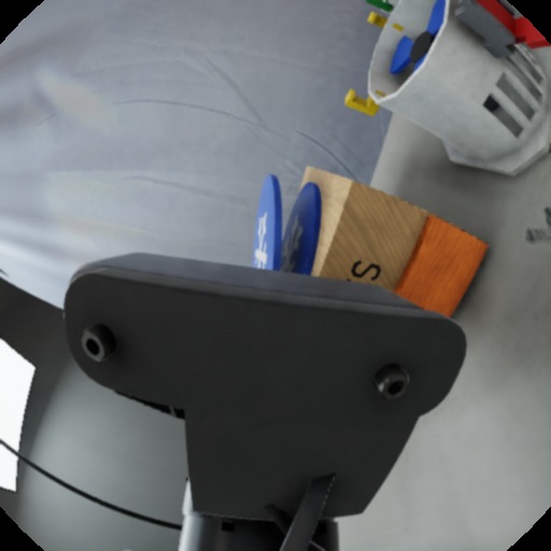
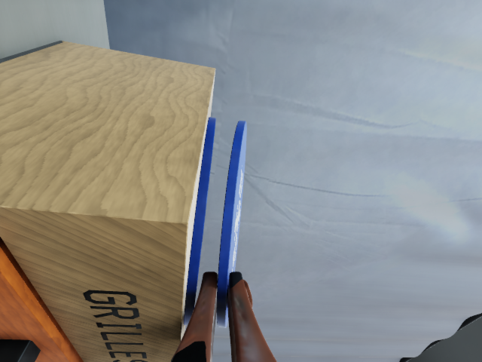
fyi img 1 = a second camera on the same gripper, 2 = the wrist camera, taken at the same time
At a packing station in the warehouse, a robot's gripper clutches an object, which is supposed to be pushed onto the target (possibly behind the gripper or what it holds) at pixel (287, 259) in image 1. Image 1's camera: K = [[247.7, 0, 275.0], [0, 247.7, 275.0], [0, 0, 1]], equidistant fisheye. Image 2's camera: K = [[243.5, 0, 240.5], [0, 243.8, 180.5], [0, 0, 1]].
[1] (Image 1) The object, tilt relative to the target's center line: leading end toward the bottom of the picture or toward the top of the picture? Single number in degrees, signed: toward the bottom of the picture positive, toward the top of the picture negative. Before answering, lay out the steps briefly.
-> Leading end at (265, 255)
10 mm back along its center line: (254, 255)
If it were straight, that would be at (254, 253)
The difference has a component of 1.7 px toward the bottom of the picture
At about 1.08 px/mm, that's 1.7 / 1.08 = 1.6 mm
Its back end leans asin(1.6 / 10) = 9° that way, so its leading end points toward the top of the picture
Answer: -9
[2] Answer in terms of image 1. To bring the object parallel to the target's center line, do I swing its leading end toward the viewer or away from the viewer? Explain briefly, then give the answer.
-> If it were straight, the object would be seen about 86° from end-on
It's seen about 82° from end-on
Its back end leans 86 - 82 = 4° toward the viewer, so its leading end points away from the viewer
Answer: toward
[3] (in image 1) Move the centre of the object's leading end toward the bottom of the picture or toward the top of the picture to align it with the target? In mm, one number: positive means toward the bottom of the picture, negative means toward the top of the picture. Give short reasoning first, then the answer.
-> Leading end at (265, 255), target at (287, 259)
Gap along the axis ≈ 21.4 mm
Pushed straight on, it lands at (287, 260)
Its miss has a component of 1.9 px toward the bottom of the picture
Scale that way ≈ 1.06 px/mm
Offset = 1.9 / 1.06 = 1.8 mm
Answer: -1.8
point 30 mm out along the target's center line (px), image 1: (256, 251)
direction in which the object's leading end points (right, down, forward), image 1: [0.98, 0.05, 0.18]
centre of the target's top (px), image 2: (204, 215)
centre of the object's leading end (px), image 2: (231, 217)
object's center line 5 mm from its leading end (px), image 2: (238, 218)
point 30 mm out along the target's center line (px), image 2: (242, 218)
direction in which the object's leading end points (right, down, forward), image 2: [-1.00, -0.09, 0.04]
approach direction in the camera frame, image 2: [-0.98, -0.12, -0.14]
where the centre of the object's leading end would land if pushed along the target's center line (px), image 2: (204, 214)
